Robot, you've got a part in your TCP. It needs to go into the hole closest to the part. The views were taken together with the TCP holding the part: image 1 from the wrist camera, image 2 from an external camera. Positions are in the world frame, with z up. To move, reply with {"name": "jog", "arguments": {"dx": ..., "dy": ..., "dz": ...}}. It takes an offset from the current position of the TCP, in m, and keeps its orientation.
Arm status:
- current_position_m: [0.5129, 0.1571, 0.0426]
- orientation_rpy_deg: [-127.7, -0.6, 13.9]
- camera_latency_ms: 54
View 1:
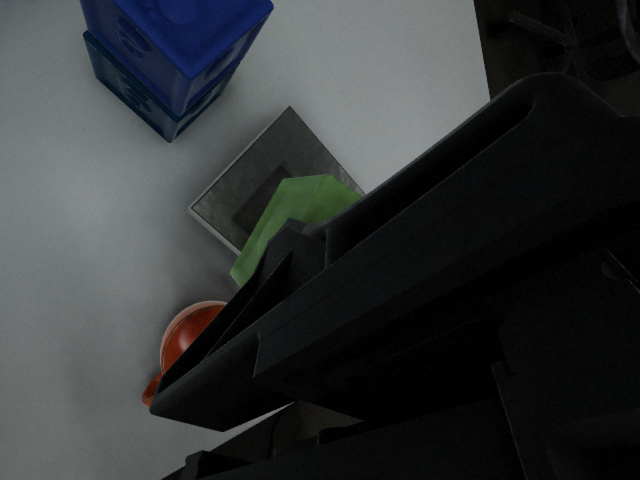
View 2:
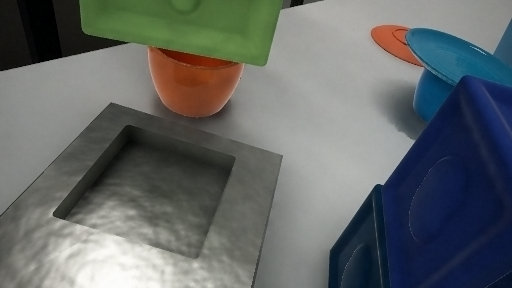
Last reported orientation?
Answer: [-127.7, -0.6, 13.9]

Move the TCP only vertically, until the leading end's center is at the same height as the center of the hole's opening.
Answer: {"name": "jog", "arguments": {"dx": 0.0000, "dy": 0.0000, "dz": -0.0591}}
